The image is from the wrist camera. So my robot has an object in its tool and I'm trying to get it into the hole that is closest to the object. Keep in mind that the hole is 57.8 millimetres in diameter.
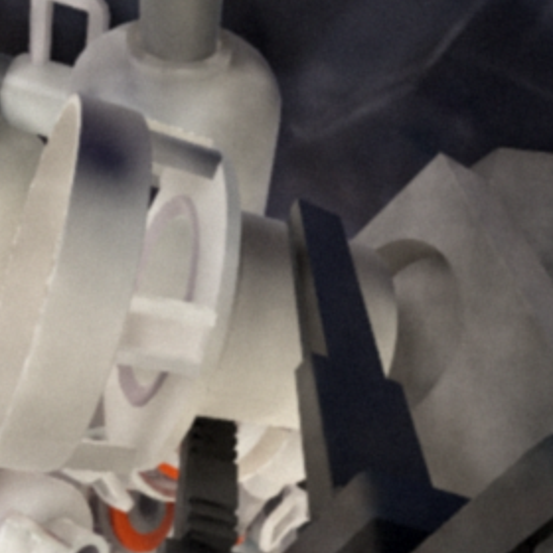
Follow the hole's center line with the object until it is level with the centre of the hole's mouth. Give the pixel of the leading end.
(401, 358)
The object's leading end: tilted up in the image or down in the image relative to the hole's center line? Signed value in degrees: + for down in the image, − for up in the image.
-7
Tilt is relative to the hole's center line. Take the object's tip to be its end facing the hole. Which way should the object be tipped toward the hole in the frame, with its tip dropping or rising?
dropping
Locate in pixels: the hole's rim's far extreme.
(331, 307)
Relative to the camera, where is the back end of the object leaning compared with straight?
Away from the camera
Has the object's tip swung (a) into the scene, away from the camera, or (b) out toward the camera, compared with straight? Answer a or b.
b
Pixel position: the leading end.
(340, 335)
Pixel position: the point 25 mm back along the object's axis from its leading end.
(259, 319)
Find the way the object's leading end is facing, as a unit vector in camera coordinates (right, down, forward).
[0.87, 0.24, 0.43]
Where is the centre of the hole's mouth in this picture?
(385, 326)
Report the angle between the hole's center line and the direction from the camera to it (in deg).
48
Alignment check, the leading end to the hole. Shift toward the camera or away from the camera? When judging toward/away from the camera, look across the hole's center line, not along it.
Away
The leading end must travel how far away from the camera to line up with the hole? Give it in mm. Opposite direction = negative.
11.2
